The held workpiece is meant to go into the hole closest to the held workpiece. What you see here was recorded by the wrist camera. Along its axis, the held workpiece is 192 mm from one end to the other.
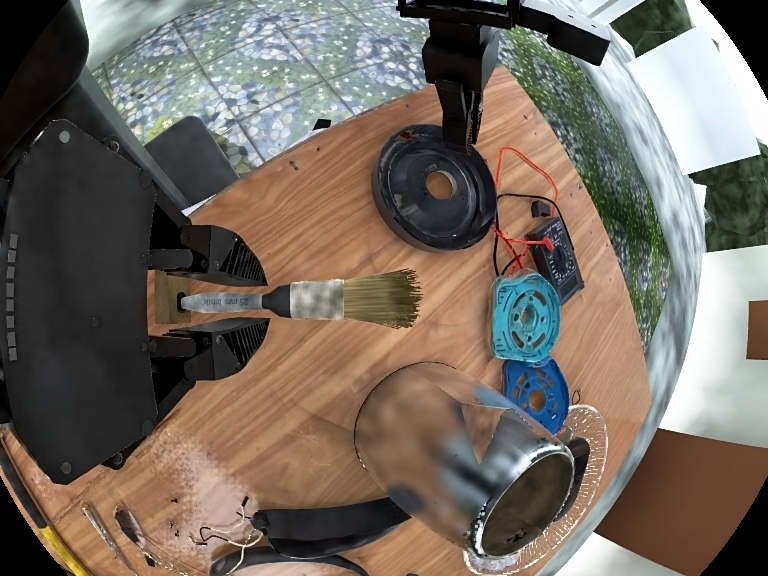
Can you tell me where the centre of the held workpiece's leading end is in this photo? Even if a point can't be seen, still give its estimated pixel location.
(183, 303)
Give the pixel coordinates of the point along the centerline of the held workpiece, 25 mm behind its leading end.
(200, 302)
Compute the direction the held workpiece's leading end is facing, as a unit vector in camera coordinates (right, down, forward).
[-0.95, 0.04, 0.31]
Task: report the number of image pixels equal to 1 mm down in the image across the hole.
1.2
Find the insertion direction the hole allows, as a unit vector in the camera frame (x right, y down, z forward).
[-0.98, 0.05, 0.20]
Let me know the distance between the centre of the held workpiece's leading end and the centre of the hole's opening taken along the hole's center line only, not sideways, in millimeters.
3 mm
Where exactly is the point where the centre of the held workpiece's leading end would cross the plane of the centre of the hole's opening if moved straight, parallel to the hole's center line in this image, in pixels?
(181, 303)
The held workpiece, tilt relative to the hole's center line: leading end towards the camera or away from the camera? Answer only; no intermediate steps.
Away
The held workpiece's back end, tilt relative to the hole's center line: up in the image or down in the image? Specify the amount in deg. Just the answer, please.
Down, 0.4 deg
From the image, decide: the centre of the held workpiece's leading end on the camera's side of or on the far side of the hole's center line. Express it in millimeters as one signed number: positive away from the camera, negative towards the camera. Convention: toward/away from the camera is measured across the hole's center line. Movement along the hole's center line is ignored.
0
